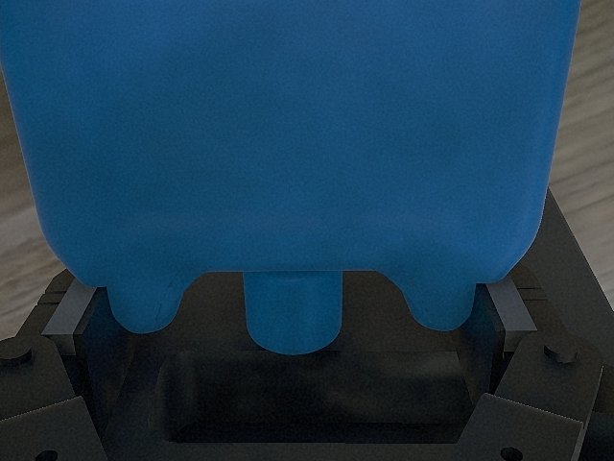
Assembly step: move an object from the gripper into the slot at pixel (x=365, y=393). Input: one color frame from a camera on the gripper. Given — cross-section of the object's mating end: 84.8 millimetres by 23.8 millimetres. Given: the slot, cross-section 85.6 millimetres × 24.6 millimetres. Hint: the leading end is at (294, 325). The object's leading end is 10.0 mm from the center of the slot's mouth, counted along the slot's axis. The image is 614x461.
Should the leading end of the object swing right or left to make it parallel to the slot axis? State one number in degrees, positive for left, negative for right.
+1
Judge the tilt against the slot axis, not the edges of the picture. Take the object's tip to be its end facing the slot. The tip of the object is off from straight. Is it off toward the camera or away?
toward
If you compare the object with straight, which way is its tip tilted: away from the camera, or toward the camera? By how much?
Toward the camera, 3 degrees
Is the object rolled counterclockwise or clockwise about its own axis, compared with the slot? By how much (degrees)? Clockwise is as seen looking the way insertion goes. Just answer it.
0 degrees
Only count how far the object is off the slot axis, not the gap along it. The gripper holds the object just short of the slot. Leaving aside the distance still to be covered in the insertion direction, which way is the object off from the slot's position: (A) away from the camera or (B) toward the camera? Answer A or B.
A
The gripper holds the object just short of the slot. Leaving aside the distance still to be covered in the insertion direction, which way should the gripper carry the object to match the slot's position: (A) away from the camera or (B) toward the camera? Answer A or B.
B
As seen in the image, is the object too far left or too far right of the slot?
Too far left
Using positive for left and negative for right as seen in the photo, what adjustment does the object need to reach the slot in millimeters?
-14.9 mm
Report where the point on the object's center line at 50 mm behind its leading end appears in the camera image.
(288, 93)
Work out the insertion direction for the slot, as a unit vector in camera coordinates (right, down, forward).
[0.00, 0.82, 0.57]
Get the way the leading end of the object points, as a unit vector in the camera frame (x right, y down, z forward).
[0.01, 0.85, 0.53]
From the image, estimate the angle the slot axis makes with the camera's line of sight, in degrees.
43 degrees
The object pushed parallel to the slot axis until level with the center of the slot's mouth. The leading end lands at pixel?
(294, 360)
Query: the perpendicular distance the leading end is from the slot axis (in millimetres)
17.2 mm
